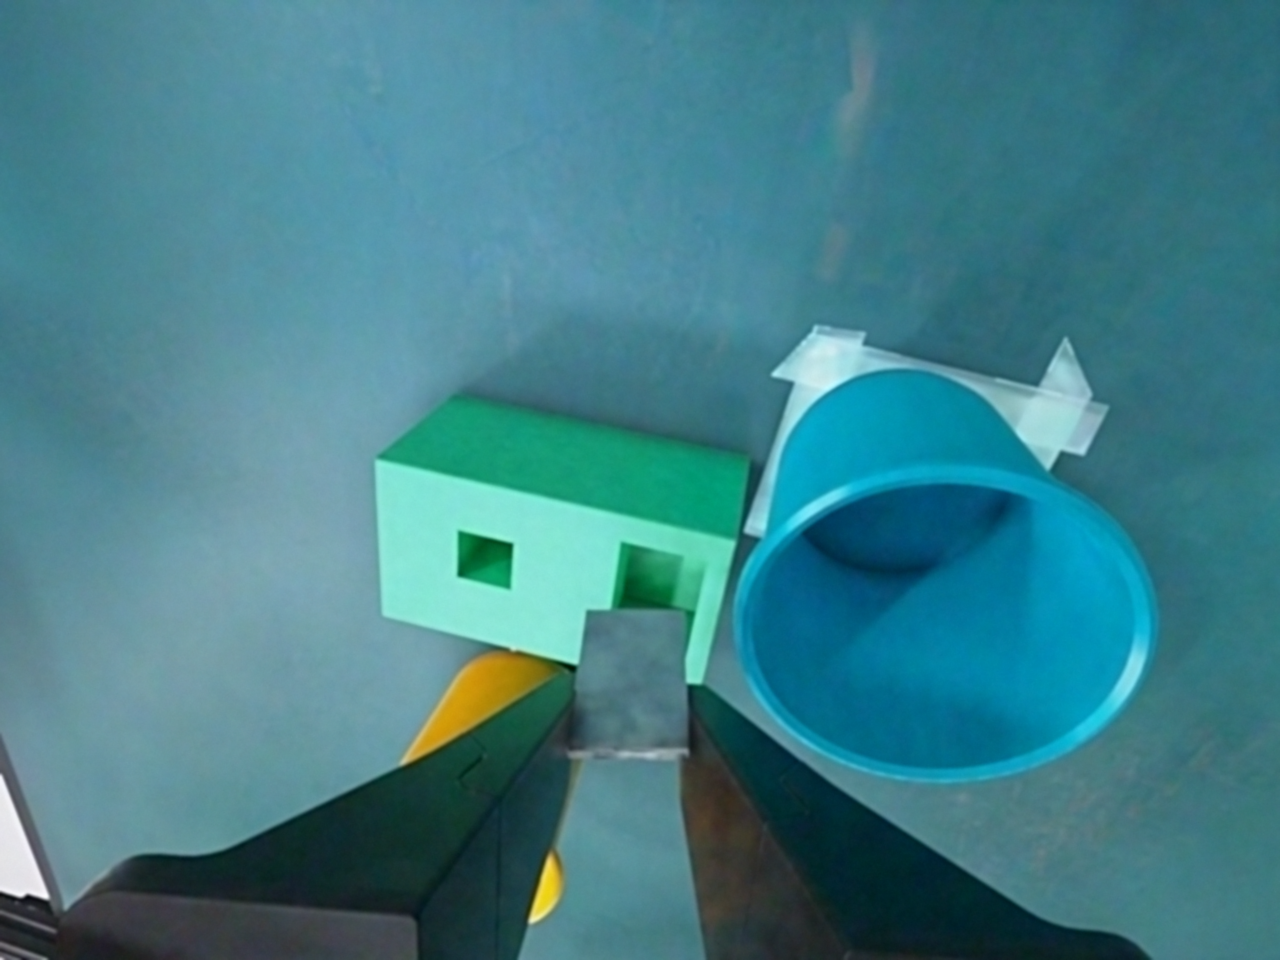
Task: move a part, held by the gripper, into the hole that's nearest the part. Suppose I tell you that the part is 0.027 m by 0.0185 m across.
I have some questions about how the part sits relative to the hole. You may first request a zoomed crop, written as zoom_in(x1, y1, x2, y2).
zoom_in(530, 430, 950, 850)
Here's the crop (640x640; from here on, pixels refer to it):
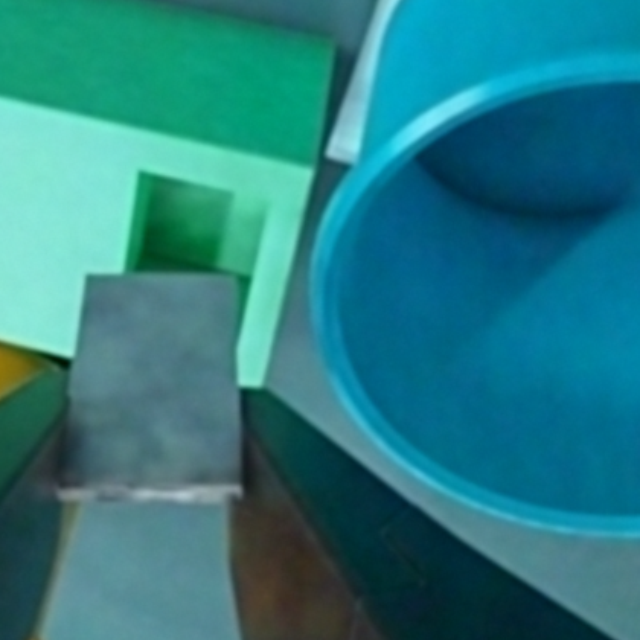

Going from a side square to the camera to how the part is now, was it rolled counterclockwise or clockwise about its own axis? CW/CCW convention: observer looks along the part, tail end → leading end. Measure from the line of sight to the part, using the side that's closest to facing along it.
Counterclockwise

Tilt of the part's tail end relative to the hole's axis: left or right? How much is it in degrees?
10.7° right

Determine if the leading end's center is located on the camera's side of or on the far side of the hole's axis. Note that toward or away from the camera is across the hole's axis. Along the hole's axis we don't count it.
Camera's side

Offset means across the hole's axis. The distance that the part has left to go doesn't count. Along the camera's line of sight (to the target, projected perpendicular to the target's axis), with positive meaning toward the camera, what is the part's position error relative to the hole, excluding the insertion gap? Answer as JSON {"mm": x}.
{"mm": 5.4}

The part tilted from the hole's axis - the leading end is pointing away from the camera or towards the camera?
Towards

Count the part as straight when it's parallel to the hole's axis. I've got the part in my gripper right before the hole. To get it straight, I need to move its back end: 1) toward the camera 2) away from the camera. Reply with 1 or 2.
1

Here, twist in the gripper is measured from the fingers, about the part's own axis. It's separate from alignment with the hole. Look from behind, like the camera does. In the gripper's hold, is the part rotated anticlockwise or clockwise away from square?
It's rotated anticlockwise by 5.4 degrees.

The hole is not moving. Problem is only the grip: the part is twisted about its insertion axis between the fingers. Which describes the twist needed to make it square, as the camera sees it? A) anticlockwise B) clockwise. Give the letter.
B

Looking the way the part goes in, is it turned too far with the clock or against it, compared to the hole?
Against it
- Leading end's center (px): (162, 348)
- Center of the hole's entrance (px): (189, 261)
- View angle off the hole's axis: 38.2°
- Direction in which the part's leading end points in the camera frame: [0.04, -0.56, 0.83]
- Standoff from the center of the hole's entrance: 25.7 mm
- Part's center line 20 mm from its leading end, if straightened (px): (126, 466)
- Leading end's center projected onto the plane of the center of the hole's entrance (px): (197, 233)
